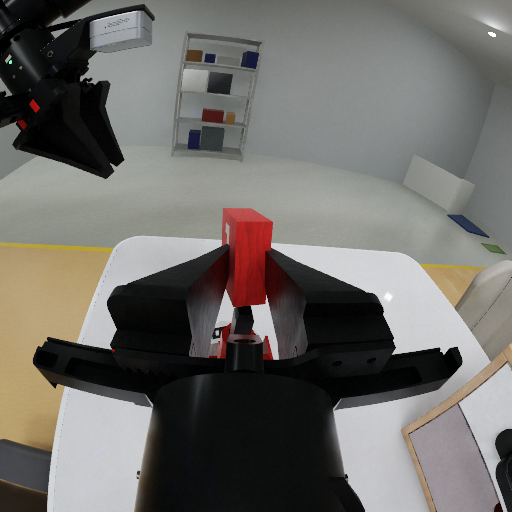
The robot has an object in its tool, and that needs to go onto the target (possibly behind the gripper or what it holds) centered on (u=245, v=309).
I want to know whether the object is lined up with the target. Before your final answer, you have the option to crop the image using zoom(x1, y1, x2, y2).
zoom(200, 230, 300, 330)
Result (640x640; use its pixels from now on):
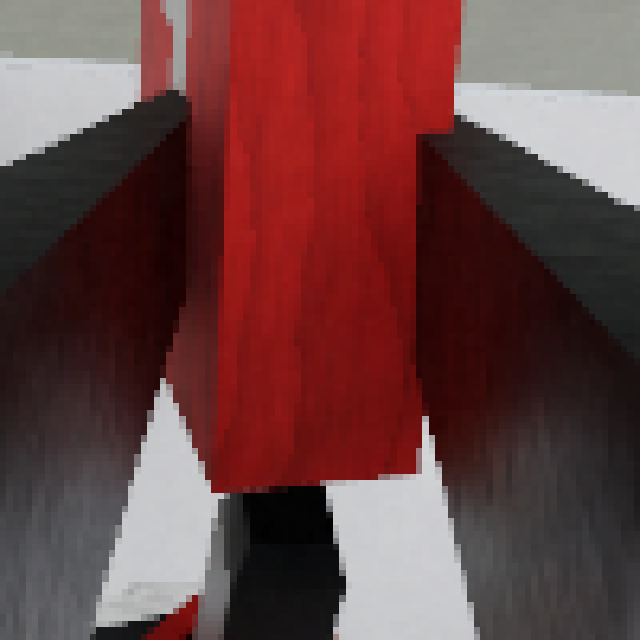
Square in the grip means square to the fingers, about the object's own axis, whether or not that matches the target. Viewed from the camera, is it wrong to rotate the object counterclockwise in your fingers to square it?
Yes
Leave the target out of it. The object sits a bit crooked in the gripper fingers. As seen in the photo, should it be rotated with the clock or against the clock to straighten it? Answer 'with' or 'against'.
with
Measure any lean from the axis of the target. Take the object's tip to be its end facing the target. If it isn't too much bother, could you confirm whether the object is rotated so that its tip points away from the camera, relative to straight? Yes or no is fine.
No
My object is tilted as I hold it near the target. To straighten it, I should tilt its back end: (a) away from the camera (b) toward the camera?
b
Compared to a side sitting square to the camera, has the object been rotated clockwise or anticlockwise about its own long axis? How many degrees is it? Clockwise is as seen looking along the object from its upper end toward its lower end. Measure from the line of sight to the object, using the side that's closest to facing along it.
15° anticlockwise
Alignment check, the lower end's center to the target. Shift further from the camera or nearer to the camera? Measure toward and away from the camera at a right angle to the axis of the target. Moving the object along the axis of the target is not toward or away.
nearer
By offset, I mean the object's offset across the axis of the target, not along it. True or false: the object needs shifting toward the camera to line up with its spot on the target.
True
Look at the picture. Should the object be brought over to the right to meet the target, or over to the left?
right
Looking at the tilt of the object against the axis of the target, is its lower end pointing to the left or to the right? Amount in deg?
7° right
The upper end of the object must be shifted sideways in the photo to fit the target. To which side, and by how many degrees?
Right, 7°
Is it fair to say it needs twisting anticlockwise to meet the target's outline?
No
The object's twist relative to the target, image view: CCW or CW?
CCW
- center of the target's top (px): (289, 510)
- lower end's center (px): (263, 383)
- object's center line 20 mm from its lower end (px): (273, 193)
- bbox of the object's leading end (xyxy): [132, 295, 420, 495]
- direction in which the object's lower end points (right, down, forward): [-0.07, 0.94, 0.33]
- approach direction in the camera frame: [-0.17, 0.79, 0.58]
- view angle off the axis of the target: 42°
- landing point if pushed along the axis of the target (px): (247, 465)
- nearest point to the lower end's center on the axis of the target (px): (307, 429)
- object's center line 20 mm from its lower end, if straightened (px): (293, 226)
